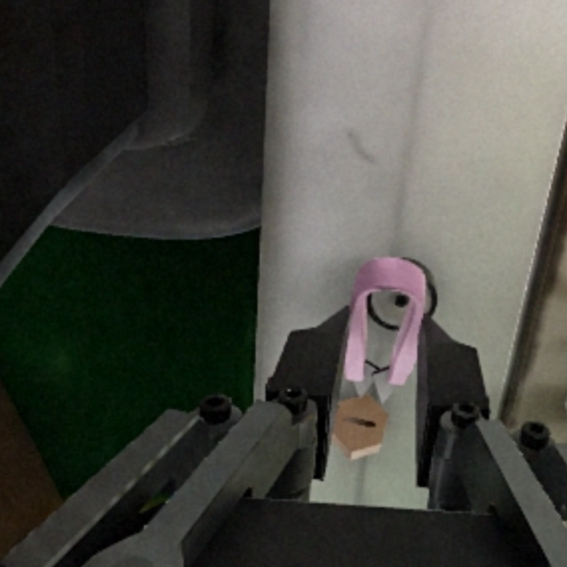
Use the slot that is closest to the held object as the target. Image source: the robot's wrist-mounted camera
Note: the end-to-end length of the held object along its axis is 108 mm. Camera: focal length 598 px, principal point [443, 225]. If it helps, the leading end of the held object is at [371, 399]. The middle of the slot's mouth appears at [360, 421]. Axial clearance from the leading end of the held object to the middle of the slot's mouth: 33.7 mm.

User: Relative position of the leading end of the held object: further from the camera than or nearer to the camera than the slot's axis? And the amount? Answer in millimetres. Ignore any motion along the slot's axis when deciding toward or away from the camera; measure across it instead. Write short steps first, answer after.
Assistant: Leading end at [371, 399], slot at [360, 421]
Gap along the axis ≈ 33.7 mm
Pushed straight in, it lands at [365, 424]
Its miss has a component of 1.2 px nearer to the camera
Scale that way ≈ 2.24 px/mm
Offset = 1.2 / 2.24 = 0.5 mm
=> nearer, 0.5 mm

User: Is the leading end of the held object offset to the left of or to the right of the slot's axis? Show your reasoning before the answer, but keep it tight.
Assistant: Leading end at [371, 399], slot at [360, 421]
Gap along the axis ≈ 33.7 mm
Pushed straight in, it lands at [365, 424]
Its miss has a component of 5.8 px to the right
Scale that way ≈ 2.21 px/mm
Offset = 5.8 / 2.21 = 2.6 mm
=> right

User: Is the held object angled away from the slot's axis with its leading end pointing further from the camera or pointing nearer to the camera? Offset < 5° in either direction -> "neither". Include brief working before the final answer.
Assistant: Leading end at [371, 399]
50 mm back along its center line: [379, 354]
If it were straight, that would be at [382, 351]
The difference has a component of 3.3 px nearer to the camera
At about 2.77 px/mm, that's 3.3 / 2.77 = 1.2 mm
Its rear end leans asin(1.2 / 50) = 1° that way, so its leading end points further from the camera
=> neither

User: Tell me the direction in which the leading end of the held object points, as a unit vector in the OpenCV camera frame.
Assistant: [-0.15, 0.55, 0.82]
